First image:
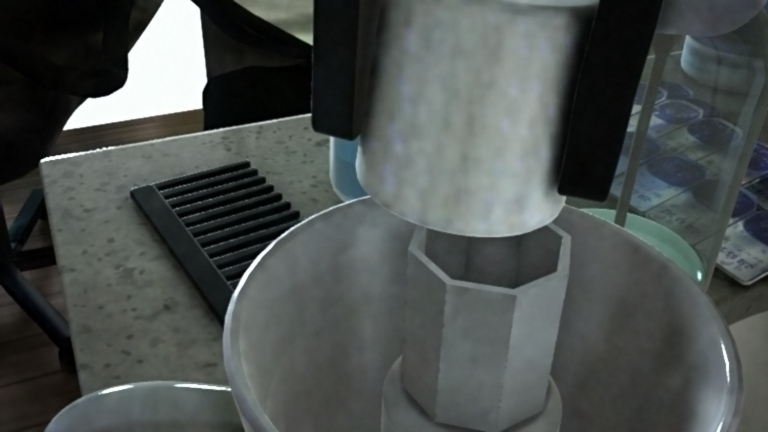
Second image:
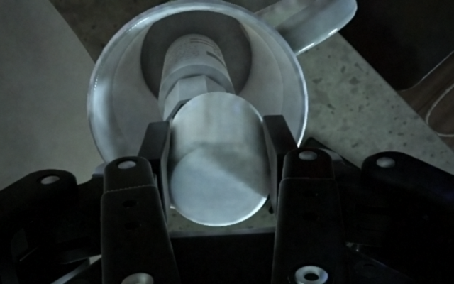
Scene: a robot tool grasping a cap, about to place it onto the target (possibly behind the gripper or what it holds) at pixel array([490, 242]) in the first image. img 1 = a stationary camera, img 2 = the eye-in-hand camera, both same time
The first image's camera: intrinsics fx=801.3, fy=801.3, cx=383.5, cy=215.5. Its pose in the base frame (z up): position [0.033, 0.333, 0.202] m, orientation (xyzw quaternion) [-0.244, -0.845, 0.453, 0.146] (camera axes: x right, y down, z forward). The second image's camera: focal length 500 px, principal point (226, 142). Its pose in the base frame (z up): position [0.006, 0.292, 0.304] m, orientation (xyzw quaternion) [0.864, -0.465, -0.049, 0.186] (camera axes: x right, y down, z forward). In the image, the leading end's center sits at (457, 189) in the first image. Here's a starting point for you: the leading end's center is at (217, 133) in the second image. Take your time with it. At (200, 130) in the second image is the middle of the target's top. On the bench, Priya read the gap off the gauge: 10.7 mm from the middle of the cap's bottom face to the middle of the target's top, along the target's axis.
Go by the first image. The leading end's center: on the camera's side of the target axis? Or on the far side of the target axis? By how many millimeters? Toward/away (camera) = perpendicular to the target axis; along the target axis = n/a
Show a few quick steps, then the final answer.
The first image: leading end at (457, 189), target at (490, 242)
The second image: leading end at (217, 133), target at (200, 130)
Let g be the gap along the axis, d the offset away from the first image's camera, and s the offset to the right in the first image
s ≈ -6.4 mm
In the first image it looks 8.1 mm out along the axis: 0.82 g + 0.57 d + 0.02 s = 8.1
In the second image it looks 1.7 mm out along the axis: 0.35 g + 0.93 d + 0.15 s = 1.7
Solving: g = 10.9 mm, d = -1.2 mm
Final answer: 1.2 mm to the camera's side

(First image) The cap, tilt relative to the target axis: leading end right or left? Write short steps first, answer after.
Leading end at (457, 189)
30 mm back along its center line: (492, 8)
If it were straight, that would be at (473, 11)
The difference has a component of 18.3 px right
At about 6.9 px/mm, that's 18.3 / 6.9 = 2.7 mm
Its back end leans asin(2.7 / 30) = 5° that way, so its leading end points left
Final answer: Left

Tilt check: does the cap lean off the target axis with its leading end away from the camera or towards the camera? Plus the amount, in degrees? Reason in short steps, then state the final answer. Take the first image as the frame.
Leading end at (457, 189)
30 mm back along its center line: (492, 8)
If it were straight, that would be at (473, 11)
The difference has a component of 6.8 px away from the camera
At about 2.25 px/mm, that's 6.8 / 2.25 = 3.0 mm
Its back end leans asin(3.0 / 30) = 6° that way, so its leading end points towards the camera
Final answer: 6° towards
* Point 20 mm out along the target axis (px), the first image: (503, 139)
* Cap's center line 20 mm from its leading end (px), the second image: (218, 161)
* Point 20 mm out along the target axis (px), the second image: (202, 150)
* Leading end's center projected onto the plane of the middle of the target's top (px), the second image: (215, 123)
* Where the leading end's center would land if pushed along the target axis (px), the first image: (453, 242)
